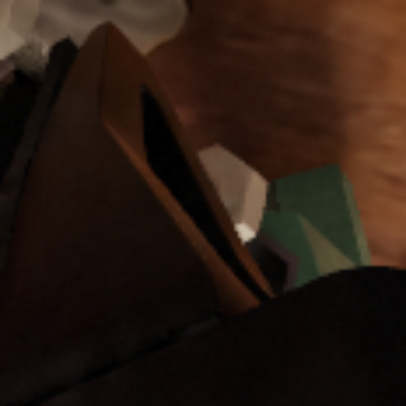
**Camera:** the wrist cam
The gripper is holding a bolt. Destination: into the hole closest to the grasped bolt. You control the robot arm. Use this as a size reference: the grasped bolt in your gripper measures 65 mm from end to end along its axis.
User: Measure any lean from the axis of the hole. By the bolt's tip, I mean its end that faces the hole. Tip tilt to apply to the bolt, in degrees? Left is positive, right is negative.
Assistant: +4°
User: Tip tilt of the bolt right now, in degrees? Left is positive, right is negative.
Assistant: -4°
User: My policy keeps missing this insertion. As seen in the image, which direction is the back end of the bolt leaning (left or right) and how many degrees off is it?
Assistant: Left, 4 degrees
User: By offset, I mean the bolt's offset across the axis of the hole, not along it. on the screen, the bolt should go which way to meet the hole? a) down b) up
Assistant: a
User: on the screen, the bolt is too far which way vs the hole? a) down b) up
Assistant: b
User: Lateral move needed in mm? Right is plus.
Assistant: -6.0 mm
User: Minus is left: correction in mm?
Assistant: -6.0 mm
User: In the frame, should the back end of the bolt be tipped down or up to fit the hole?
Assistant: down
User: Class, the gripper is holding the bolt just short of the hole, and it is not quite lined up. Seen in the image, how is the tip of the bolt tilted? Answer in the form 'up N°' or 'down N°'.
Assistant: down 5°
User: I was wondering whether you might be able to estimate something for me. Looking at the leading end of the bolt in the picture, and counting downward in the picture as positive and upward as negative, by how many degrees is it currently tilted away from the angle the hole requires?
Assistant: +5°
